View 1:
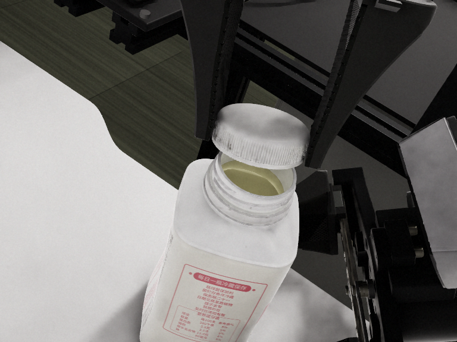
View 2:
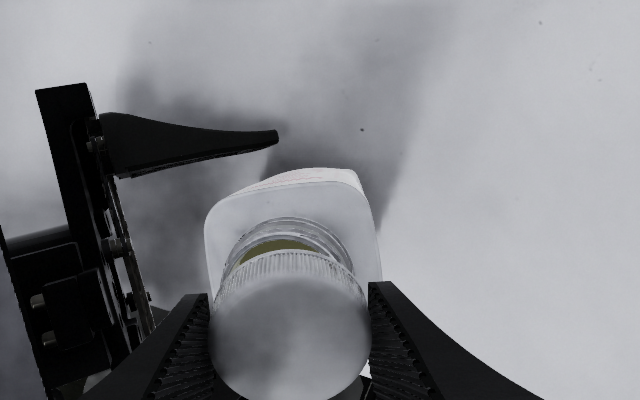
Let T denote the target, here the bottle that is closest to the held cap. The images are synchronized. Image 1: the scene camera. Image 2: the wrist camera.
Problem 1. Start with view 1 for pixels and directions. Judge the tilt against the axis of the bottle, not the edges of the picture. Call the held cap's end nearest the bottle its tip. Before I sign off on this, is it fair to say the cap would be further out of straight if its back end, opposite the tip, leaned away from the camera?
Yes
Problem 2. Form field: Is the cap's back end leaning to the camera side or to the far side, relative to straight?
The back end leans 14° to the far side.
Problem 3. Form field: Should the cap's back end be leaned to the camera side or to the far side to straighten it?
The back end should be leaned 14° to the camera side.
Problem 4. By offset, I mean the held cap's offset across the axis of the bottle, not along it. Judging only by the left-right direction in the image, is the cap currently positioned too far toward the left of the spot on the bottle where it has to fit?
Yes
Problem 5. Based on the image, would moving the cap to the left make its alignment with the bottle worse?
Yes
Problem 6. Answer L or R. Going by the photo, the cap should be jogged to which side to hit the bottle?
R
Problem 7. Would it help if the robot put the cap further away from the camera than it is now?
No
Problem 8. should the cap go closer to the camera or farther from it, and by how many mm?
closer to the camera, 2.2 mm
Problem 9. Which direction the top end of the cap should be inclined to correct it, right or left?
It should be inclined to the right.
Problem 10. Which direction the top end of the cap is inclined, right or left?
It is inclined to the left.
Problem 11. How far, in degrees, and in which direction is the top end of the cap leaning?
7° to the left
